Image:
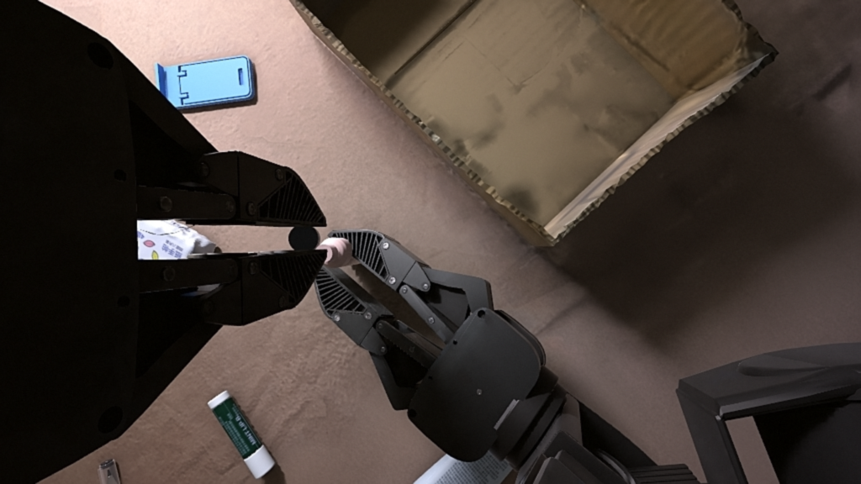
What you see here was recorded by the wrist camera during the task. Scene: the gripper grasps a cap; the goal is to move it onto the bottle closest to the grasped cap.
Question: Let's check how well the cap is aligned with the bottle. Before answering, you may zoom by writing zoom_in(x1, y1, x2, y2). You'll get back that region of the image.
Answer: zoom_in(270, 200, 370, 300)
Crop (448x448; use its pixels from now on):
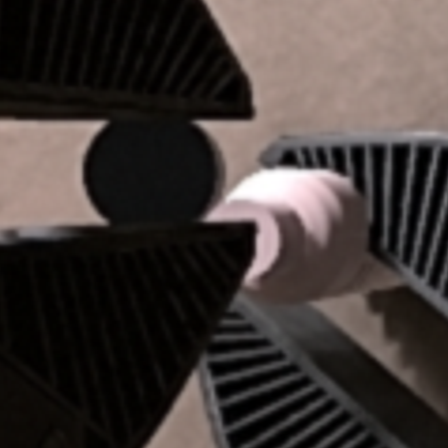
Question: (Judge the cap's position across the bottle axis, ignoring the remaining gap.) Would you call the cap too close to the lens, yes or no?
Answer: No
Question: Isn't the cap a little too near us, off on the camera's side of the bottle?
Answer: No
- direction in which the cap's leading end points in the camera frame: [-0.22, 0.00, 0.98]
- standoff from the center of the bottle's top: 21 mm
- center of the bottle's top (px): (239, 239)
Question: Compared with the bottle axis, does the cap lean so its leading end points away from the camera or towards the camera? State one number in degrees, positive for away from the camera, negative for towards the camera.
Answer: 17
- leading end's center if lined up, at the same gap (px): (176, 243)
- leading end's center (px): (164, 173)
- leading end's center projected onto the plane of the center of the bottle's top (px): (228, 176)
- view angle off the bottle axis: 21 deg
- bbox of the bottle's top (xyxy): [200, 198, 279, 280]
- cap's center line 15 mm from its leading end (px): (149, 172)
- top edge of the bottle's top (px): (239, 198)
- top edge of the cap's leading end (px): (163, 114)
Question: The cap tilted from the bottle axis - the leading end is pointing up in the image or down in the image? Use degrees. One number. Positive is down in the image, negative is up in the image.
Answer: -1
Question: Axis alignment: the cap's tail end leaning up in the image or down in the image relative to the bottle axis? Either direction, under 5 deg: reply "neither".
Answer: neither
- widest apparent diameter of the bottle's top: 82 px
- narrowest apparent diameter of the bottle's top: 78 px
